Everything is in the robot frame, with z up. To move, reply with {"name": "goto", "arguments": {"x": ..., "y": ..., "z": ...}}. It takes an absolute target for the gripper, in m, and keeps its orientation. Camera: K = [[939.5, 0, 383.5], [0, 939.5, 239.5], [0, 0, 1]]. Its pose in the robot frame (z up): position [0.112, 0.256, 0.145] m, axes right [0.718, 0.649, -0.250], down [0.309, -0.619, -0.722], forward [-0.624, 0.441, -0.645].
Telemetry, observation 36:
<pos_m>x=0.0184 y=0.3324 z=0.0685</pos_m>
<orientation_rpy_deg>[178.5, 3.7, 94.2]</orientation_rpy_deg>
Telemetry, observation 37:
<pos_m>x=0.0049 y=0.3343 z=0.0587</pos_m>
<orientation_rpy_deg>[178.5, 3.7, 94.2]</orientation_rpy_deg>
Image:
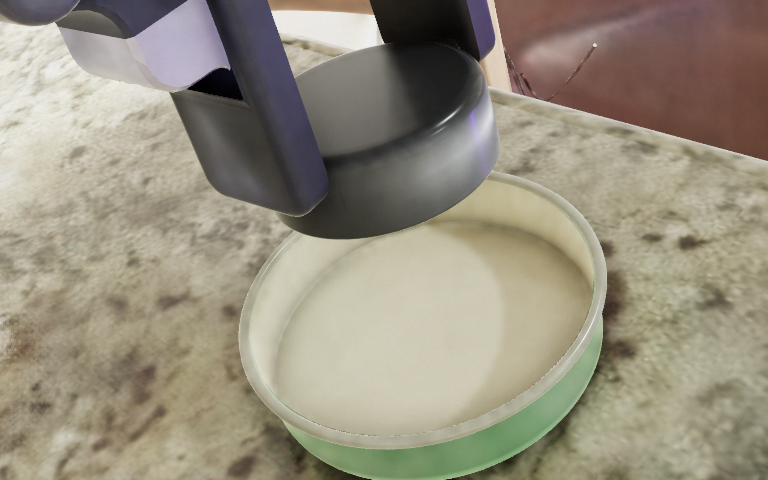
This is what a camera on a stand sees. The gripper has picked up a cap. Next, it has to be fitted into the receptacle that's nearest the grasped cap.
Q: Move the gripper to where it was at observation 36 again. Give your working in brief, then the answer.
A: Now at x=0.0049 y=0.3343 z=0.0587
Move by x=0.0135 y=-0.0019 z=0.0098
x: 0.0049 + 0.0135 = 0.0184
y: 0.3343 - 0.0019 = 0.3324
z: 0.0587 + 0.0098 = 0.0685
So: {"name": "goto", "arguments": {"x": 0.0184, "y": 0.3324, "z": 0.0685}}
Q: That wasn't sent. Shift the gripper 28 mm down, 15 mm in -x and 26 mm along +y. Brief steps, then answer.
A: Now at x=0.0049 y=0.3343 z=0.0587
Move by x=-0.0150 y=0.0260 z=-0.0280
x: 0.0049 - 0.0150 = -0.0101
y: 0.3343 + 0.0260 = 0.3603
z: 0.0587 - 0.0280 = 0.0307
So: {"name": "goto", "arguments": {"x": -0.0101, "y": 0.3603, "z": 0.0307}}
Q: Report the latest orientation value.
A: [178.5, 3.7, 94.2]
